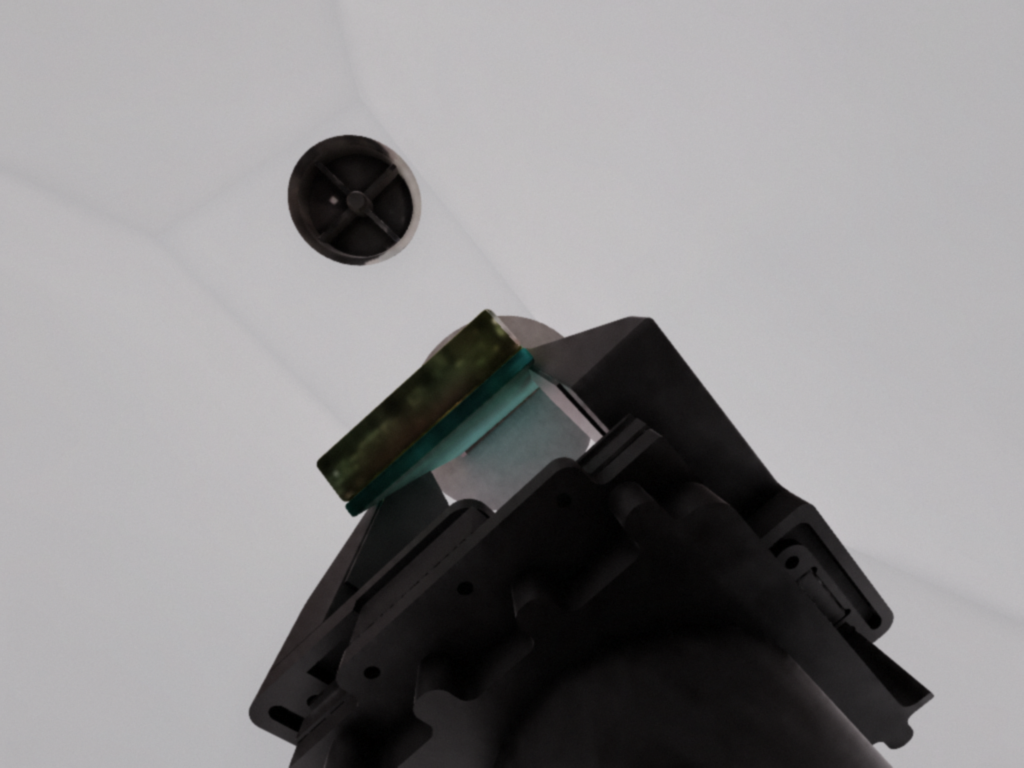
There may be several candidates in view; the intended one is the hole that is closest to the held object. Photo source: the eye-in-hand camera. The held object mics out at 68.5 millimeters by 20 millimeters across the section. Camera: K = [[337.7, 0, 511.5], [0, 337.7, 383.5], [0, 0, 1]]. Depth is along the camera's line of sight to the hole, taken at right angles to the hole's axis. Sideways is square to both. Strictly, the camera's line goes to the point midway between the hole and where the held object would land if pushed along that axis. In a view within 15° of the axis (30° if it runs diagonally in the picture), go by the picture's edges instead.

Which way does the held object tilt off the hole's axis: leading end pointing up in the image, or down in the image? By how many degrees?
Up, 6°

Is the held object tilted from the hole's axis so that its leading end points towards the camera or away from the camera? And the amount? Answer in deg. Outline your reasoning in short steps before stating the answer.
Leading end at (492, 405)
50 mm back along its center line: (472, 407)
If it were straight, that would be at (458, 389)
The difference has a component of 19.5 px towards the camera
At about 1.97 px/mm, that's 19.5 / 1.97 = 9.9 mm
Its back end leans asin(9.9 / 50) = 11° that way, so its leading end points away from the camera
So: Away, 11°

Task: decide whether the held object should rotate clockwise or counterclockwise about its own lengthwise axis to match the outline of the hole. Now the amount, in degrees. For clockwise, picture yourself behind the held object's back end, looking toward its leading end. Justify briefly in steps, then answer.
Across its leading end, its midline runs from (481, 393) to (502, 418)
Matched to the hole, that would run from (481, 393) to (503, 418)
So it's rolled about 1° clockwise
So: Counterclockwise, 1°
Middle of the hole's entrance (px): (494, 406)
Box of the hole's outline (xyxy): [443, 356, 548, 457]
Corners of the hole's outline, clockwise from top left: (443, 431), (525, 356), (548, 380), (462, 457)
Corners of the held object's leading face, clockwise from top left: (440, 430), (524, 356), (546, 380), (460, 455)
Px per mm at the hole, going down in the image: 1.6
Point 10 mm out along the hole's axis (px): (489, 404)
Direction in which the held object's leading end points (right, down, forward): [0.13, 0.05, 0.99]
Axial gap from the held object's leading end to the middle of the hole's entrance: 3.5 mm
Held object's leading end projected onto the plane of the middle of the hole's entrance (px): (494, 406)
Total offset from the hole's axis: 0.3 mm
